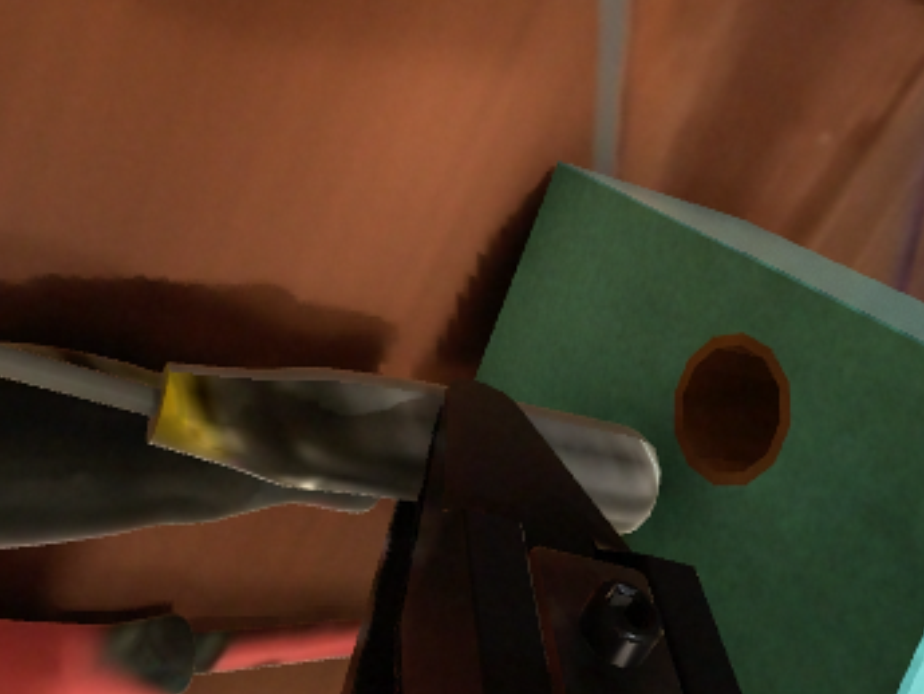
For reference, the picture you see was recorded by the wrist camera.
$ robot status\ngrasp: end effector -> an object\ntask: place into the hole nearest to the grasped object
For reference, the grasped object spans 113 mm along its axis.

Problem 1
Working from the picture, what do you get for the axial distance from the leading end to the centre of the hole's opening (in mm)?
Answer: 8.3 mm

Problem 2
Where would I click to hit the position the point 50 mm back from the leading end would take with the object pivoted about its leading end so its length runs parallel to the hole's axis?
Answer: (241, 451)

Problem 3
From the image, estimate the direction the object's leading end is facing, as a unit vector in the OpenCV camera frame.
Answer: [0.88, 0.28, 0.38]

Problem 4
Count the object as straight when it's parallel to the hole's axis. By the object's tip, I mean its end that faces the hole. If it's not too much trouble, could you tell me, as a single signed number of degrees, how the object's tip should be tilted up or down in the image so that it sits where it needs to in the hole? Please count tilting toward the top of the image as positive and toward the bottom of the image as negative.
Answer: +4.7°

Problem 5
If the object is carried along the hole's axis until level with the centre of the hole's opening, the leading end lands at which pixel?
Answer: (688, 488)

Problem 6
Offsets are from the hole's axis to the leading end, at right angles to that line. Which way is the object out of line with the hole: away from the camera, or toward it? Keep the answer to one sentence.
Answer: It is out of line away from the camera.

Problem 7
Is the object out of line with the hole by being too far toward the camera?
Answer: No

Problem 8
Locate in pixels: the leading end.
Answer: (640, 484)

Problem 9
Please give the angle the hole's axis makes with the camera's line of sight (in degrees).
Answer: 40.5 degrees

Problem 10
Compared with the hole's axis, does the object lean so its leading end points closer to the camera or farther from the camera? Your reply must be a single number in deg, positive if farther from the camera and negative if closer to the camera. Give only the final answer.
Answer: -12.0

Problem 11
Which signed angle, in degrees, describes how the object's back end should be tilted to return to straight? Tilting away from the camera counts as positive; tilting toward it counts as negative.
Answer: -12.0°
